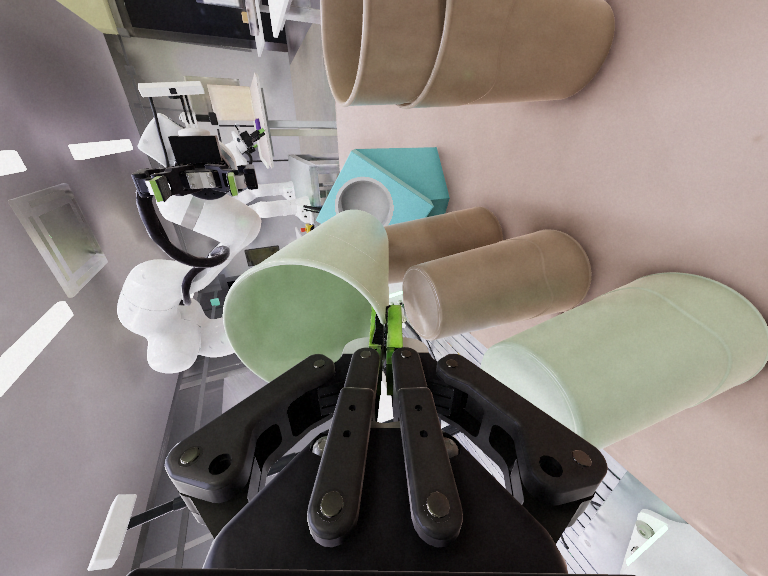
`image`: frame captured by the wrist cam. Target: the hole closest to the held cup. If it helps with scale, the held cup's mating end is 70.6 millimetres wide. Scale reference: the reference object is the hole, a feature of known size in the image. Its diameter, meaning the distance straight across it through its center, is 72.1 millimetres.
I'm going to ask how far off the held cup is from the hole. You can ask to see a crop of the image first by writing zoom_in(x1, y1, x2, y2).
zoom_in(170, 150, 450, 430)
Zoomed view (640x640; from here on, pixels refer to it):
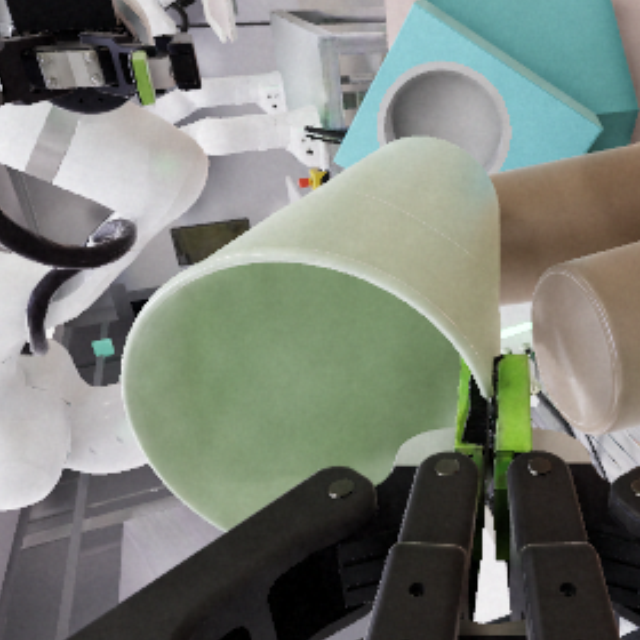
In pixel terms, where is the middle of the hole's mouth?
(443, 132)
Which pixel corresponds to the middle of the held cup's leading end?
(425, 210)
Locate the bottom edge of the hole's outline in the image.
(445, 190)
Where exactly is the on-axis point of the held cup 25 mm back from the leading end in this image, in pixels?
(415, 229)
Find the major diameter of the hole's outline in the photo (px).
123 px
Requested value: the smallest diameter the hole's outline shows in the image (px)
117 px
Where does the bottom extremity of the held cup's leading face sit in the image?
(428, 277)
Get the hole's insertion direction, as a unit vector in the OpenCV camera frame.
[0.03, -0.49, 0.87]
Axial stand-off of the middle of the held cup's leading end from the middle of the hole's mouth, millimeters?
Can't tell exactly when looking along the axis: about 95 to 137 mm. A look from the side would settle it.
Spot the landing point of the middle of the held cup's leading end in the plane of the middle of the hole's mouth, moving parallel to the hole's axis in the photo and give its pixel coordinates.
(447, 143)
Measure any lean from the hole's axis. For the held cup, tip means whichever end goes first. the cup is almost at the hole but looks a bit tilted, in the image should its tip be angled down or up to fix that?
its tip should be angled up.
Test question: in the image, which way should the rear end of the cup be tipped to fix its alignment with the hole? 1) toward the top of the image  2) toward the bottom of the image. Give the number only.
2
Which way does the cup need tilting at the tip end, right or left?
Left
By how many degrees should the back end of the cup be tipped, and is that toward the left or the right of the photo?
3°, toward the right.
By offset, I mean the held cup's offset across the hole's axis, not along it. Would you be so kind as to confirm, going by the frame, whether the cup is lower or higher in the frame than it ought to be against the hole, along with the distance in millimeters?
Lower, 6.3 mm
